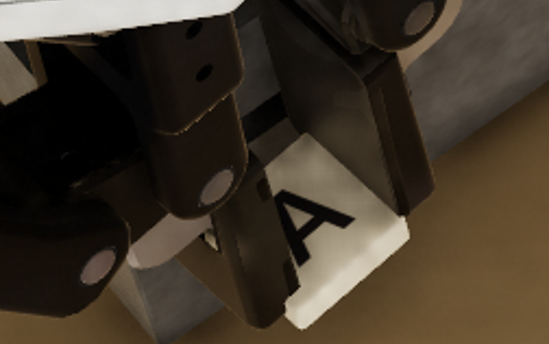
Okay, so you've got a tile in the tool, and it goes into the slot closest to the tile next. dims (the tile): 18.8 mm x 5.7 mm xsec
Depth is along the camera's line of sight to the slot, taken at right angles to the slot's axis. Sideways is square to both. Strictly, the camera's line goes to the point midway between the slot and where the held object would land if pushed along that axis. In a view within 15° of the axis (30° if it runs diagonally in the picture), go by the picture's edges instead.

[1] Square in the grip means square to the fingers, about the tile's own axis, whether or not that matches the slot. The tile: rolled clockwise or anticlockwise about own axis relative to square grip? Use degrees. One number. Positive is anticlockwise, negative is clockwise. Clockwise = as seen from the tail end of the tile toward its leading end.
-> 0

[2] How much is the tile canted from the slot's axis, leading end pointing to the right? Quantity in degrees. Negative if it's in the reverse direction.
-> -6

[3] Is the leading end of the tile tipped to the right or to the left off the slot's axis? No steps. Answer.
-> left

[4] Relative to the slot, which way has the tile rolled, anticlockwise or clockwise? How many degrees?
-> 0 degrees

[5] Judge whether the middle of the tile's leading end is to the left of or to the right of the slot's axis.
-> left

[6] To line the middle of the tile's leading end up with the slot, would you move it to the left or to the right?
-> right
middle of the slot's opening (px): (281, 105)
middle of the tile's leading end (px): (256, 185)
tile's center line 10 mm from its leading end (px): (308, 233)
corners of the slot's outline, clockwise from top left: (215, 135), (339, 50), (346, 76), (223, 160)
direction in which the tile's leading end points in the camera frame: [-0.66, -0.60, 0.45]
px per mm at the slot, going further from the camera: 3.9
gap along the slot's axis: 7 mm
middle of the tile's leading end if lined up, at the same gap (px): (313, 142)
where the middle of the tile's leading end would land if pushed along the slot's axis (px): (224, 149)
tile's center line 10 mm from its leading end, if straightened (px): (301, 238)
